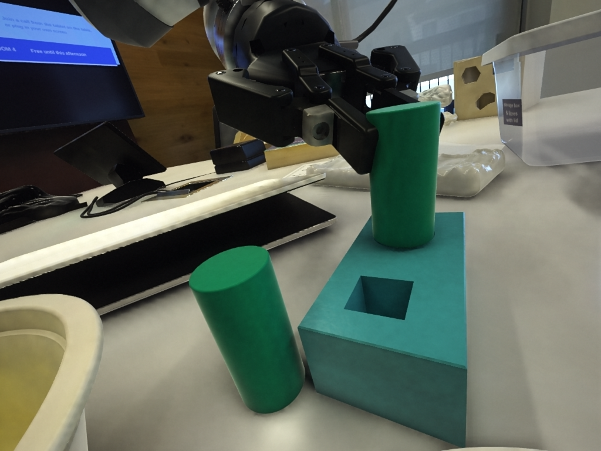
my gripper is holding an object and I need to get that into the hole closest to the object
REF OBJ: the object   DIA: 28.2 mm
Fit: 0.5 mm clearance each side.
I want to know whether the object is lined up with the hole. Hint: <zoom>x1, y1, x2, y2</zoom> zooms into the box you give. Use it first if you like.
<zoom>310, 60, 540, 290</zoom>
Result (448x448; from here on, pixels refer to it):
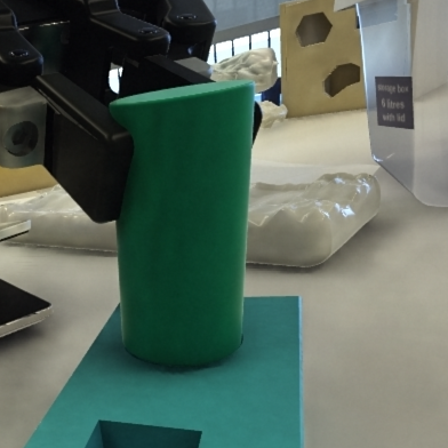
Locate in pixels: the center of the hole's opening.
[180, 338]
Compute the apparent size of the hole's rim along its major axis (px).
120 px
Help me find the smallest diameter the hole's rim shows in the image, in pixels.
51 px
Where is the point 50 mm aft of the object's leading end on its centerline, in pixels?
[178, 133]
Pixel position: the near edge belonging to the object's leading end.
[181, 367]
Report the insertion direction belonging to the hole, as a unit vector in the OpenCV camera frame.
[0.22, 0.90, 0.37]
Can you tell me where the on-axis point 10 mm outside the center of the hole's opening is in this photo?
[177, 303]
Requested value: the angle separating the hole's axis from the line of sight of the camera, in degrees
63°
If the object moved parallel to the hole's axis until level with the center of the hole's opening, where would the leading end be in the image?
[180, 344]
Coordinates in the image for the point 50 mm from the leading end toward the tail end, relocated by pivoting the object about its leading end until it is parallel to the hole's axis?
[162, 135]
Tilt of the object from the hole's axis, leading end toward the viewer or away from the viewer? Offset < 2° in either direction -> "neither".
neither
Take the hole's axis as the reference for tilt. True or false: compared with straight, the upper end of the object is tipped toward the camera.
True
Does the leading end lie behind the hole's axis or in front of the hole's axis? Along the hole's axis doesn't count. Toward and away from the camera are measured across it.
In front
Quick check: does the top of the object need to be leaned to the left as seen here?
Yes.
